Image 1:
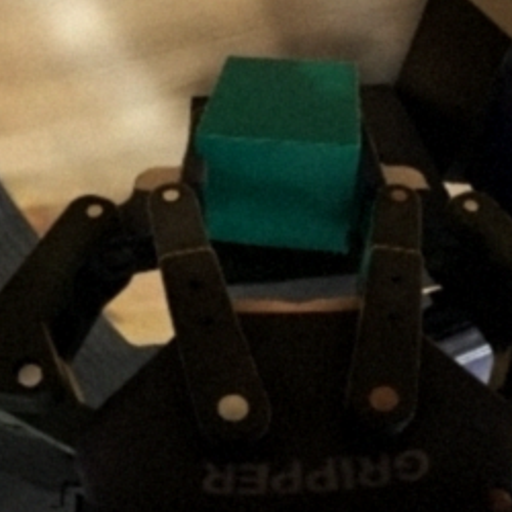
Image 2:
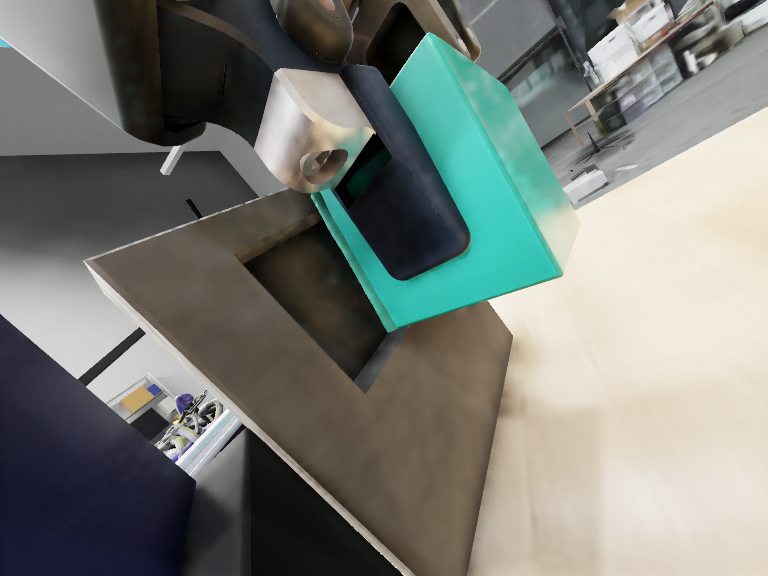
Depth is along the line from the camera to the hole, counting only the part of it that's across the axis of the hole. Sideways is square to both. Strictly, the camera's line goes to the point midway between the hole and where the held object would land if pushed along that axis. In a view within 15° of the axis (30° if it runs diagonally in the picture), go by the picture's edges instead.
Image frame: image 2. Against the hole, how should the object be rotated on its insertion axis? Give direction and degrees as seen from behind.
Anticlockwise 13°
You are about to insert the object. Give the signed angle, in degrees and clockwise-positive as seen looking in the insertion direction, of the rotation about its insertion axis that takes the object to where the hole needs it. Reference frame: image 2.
-13°
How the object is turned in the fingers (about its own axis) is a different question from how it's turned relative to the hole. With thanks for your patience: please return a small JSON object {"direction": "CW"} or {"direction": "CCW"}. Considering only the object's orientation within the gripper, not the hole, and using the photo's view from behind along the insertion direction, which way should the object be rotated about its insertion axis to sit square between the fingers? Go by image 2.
{"direction": "CCW"}
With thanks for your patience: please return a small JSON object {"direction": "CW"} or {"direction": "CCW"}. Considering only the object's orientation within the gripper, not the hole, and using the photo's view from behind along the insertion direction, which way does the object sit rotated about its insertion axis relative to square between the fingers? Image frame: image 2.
{"direction": "CW"}
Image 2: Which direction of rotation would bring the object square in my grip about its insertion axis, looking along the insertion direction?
Counterclockwise
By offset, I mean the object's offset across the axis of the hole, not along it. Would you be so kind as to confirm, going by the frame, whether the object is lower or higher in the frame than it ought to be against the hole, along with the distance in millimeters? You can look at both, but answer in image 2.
Higher, 1.7 mm
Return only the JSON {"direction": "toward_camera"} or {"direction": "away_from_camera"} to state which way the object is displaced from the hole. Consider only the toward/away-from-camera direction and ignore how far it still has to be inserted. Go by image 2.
{"direction": "away_from_camera"}
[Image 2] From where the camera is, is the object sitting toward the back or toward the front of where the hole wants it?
back
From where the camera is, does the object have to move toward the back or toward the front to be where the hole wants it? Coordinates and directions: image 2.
front
